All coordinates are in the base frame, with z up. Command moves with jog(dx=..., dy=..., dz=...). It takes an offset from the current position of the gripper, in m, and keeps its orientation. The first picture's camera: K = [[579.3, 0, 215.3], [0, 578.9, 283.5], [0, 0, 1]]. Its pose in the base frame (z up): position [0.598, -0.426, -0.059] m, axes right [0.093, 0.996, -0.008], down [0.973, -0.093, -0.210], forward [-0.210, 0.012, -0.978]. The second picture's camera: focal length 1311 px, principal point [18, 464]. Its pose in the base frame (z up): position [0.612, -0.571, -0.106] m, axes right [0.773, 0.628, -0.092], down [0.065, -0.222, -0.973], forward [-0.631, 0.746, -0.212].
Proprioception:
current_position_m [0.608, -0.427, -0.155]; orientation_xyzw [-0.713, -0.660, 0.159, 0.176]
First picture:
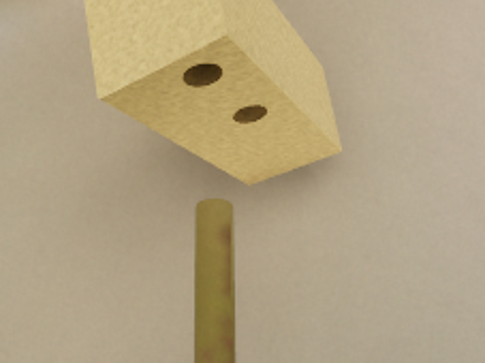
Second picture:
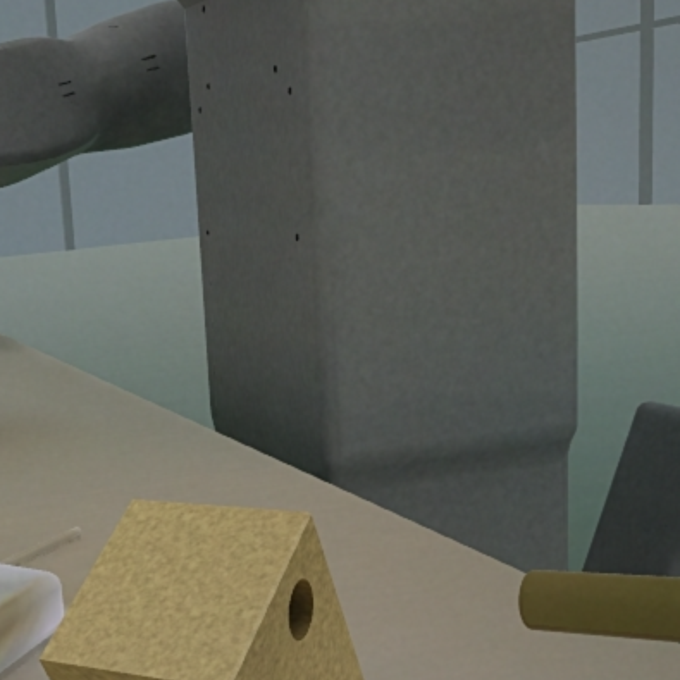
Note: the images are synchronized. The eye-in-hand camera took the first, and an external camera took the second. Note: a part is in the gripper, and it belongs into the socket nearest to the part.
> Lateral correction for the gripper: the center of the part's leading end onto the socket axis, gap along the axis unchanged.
jog(dx=0.000, dy=0.003, dz=-0.006)
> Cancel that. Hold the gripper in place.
jog(dx=0.000, dy=0.000, dz=0.000)
